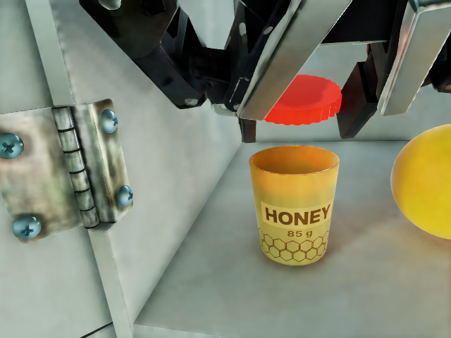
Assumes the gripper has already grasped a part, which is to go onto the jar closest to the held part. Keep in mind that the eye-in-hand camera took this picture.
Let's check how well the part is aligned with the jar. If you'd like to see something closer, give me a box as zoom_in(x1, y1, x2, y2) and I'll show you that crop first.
zoom_in(200, 80, 370, 250)
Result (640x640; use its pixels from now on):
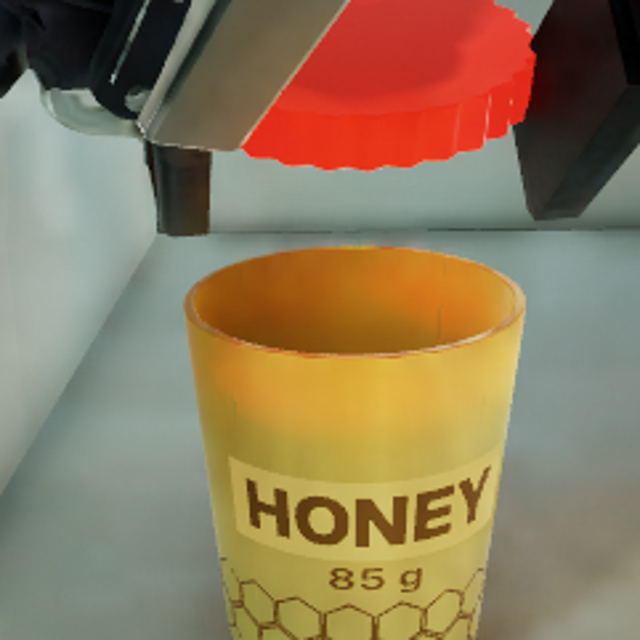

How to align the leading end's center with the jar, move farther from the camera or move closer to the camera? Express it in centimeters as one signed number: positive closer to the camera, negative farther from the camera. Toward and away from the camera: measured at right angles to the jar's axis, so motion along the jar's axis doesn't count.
2.27

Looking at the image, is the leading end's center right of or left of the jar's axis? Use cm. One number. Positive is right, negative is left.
0.01

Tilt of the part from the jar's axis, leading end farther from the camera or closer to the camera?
farther

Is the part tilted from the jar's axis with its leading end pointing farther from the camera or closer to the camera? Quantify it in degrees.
15° farther

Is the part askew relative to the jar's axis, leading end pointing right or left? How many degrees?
2° left

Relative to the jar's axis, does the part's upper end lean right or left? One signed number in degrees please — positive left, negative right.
-2
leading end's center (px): (350, 88)
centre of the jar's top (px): (349, 294)
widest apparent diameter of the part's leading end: 354 px
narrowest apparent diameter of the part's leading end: 150 px
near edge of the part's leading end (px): (348, 173)
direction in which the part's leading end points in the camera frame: [0.08, 0.80, 0.59]
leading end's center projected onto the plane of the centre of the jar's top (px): (350, 244)
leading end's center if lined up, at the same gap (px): (349, 120)
